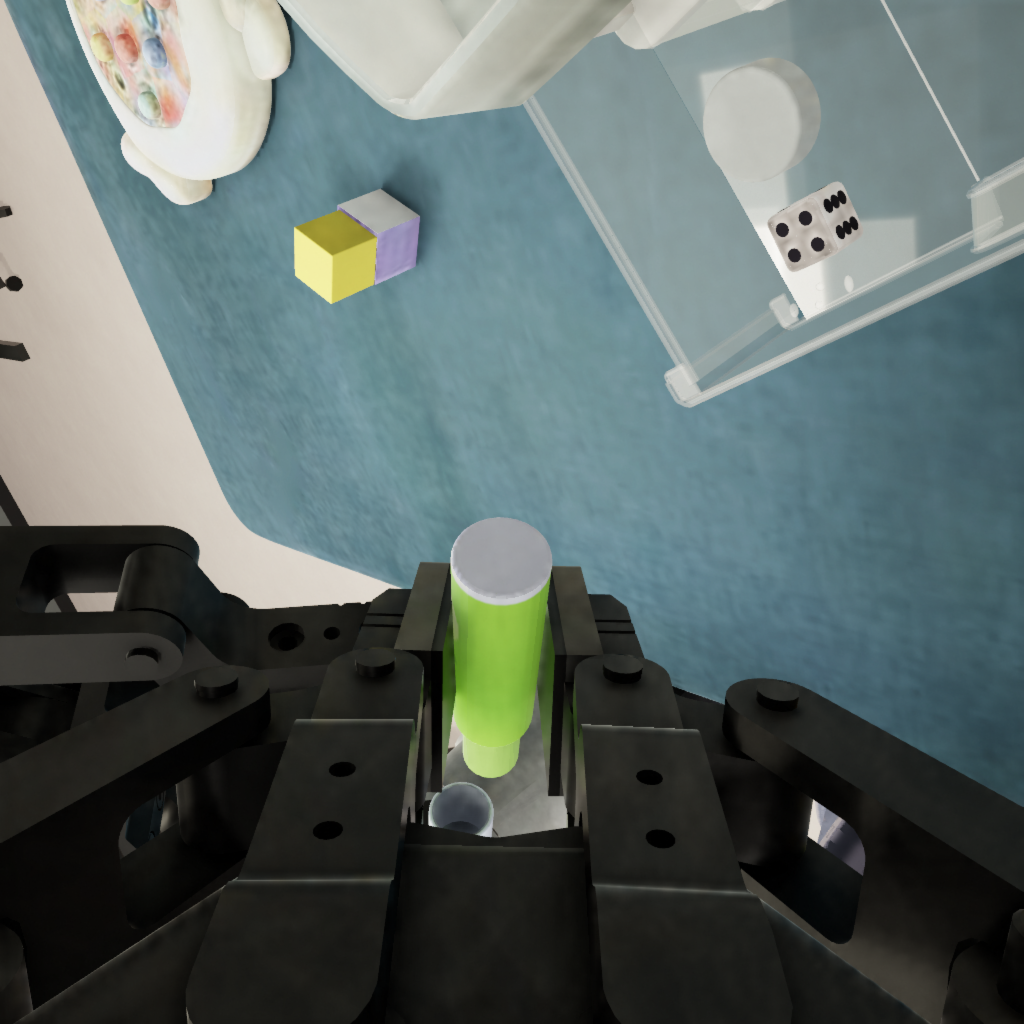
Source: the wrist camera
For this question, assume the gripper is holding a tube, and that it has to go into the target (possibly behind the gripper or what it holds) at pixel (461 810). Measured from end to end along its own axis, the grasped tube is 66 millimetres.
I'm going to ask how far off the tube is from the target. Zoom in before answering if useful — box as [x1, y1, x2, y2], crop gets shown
[280, 570, 680, 970]
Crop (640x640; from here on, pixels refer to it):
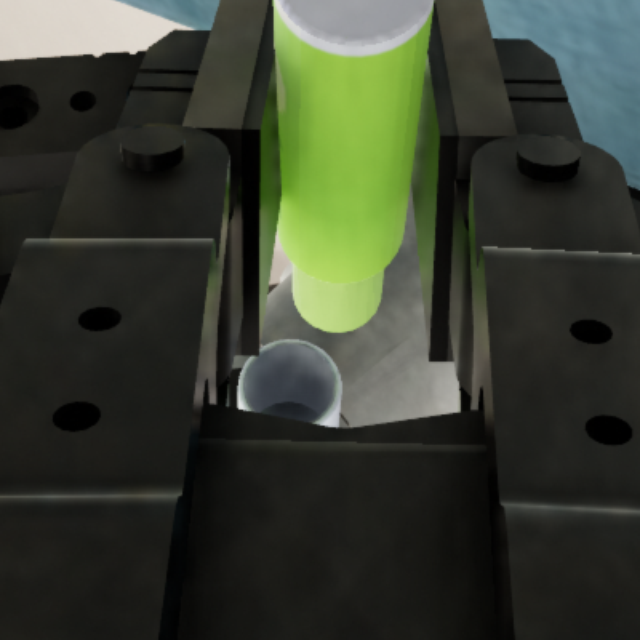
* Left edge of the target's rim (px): (245, 382)
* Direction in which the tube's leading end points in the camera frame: [-0.04, 0.63, 0.78]
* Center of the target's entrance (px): (290, 384)
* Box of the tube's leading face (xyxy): [292, 249, 381, 332]
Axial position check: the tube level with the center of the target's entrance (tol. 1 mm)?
No
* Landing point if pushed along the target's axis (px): (328, 410)
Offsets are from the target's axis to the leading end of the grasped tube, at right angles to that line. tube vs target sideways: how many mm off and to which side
5.5 mm, right
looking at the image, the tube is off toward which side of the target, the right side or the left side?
the right side
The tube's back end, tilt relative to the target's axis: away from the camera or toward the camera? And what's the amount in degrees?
Toward, 7 deg
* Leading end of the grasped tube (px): (337, 289)
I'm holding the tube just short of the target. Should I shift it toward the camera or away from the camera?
I should shift it away from the camera.
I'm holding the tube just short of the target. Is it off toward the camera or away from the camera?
It's off toward the camera.
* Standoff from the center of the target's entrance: 31.6 mm
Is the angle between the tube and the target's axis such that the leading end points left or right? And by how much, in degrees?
Right, 1 deg
